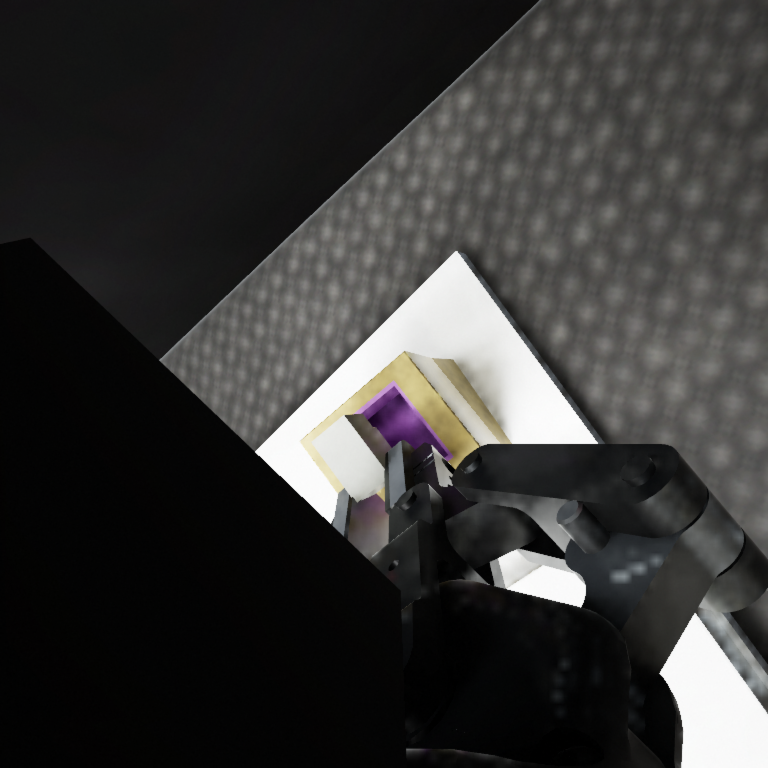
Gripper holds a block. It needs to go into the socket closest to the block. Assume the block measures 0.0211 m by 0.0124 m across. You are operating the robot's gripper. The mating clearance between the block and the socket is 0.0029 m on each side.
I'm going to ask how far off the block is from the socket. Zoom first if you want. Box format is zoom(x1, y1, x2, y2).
zoom(290, 320, 560, 590)
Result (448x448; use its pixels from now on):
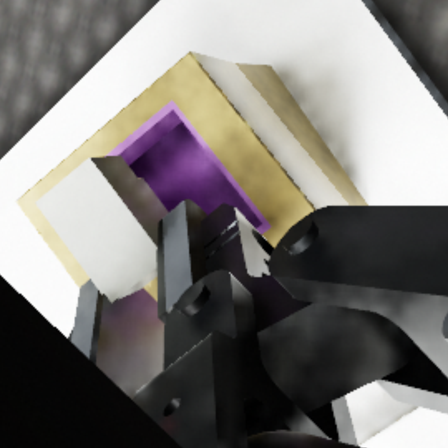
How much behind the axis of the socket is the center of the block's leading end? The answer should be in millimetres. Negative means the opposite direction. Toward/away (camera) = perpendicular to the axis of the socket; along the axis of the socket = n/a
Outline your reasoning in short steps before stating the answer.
Leading end at [146, 217], socket at [179, 196]
Gap along the axis ≈ 0.7 mm
Pushed straight in, it lands at [147, 217]
Its miss has a component of 36.1 px away from the viewer
Scale that way ≈ 5.16 px/mm
Offset = 36.1 / 5.16 = 7.0 mm
So: +7.0
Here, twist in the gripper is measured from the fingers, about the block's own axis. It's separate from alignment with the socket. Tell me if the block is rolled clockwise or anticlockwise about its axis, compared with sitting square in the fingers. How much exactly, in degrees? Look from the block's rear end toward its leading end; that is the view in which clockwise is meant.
Clockwise, 1 deg
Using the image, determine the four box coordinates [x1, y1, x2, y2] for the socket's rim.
[100, 108, 262, 284]
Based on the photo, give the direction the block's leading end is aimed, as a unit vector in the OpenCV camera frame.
[0.29, 0.01, 0.96]
